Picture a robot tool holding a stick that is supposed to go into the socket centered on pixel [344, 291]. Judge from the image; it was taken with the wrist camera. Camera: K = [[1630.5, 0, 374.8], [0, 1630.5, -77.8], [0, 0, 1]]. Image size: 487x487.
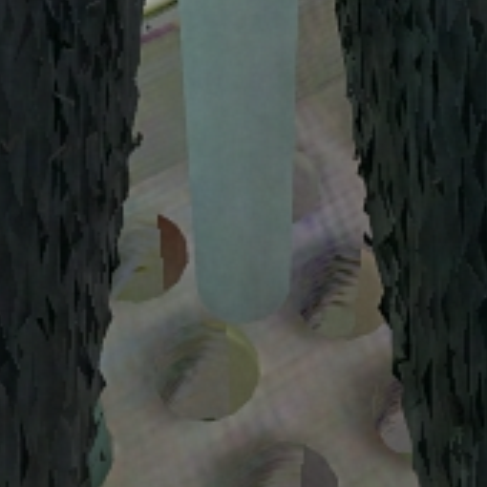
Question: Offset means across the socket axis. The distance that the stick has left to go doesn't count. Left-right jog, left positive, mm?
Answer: -8.6 mm

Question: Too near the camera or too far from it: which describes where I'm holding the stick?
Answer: Too near the camera.

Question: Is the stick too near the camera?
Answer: Yes

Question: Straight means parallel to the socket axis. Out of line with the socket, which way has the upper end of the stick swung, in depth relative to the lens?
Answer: Away from the lens

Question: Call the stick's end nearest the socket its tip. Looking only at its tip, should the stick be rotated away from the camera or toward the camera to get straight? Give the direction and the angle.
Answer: Away from the camera, 5°

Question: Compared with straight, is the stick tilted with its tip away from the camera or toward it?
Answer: It's tilted with its tip toward the camera.
